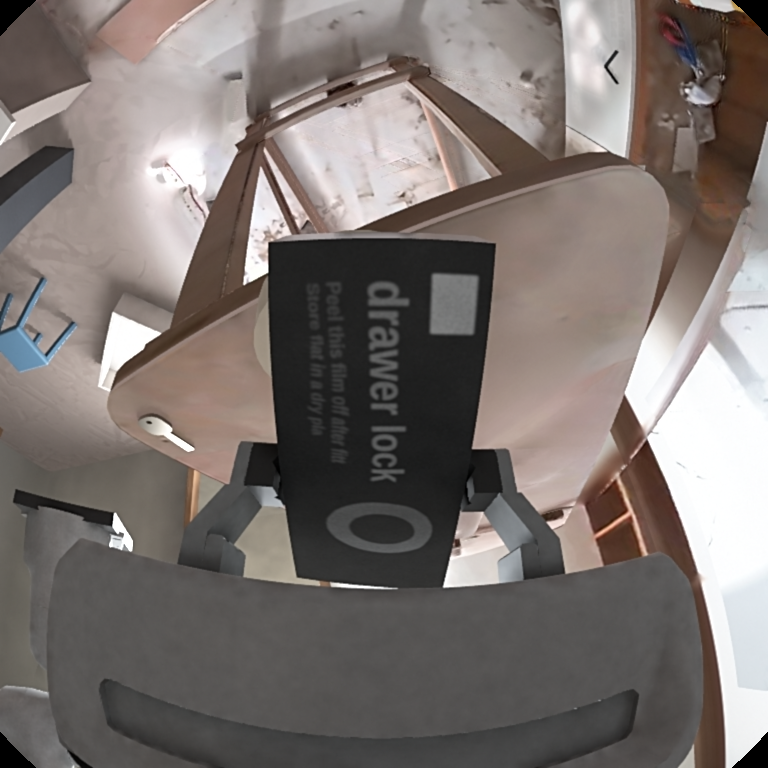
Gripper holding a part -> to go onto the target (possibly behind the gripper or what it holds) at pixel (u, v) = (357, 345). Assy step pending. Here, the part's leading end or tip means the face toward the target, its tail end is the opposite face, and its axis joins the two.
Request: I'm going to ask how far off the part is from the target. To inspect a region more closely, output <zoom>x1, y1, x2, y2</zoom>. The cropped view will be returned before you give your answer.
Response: <zoom>150, 160, 610, 620</zoom>
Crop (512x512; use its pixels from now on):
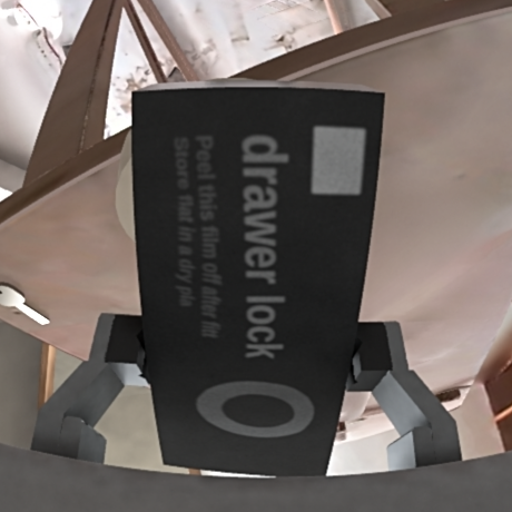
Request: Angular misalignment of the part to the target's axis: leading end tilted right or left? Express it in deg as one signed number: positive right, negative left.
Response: 6
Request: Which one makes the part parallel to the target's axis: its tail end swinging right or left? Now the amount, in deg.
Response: 6° right
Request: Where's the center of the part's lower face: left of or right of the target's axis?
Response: Left
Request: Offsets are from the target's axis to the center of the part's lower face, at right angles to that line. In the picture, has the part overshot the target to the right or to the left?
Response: It has overshot to the left.
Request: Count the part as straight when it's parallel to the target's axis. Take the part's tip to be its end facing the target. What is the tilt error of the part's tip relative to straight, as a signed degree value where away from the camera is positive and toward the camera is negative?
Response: +26°
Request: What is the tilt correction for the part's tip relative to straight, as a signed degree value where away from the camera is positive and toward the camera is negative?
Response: -26°
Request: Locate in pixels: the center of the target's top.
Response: [231, 206]
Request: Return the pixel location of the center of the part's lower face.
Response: [243, 317]
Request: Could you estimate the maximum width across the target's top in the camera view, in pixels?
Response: 226
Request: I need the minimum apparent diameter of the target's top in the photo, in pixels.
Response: 158
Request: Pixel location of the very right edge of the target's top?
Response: [342, 191]
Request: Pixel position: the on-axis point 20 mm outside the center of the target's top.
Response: [236, 245]
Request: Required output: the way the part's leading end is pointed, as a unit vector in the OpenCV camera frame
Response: [-0.01, -0.47, 0.88]
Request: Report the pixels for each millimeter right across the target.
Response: 2.5
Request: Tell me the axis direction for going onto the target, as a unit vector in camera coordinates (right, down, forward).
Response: [-0.15, -0.80, 0.58]
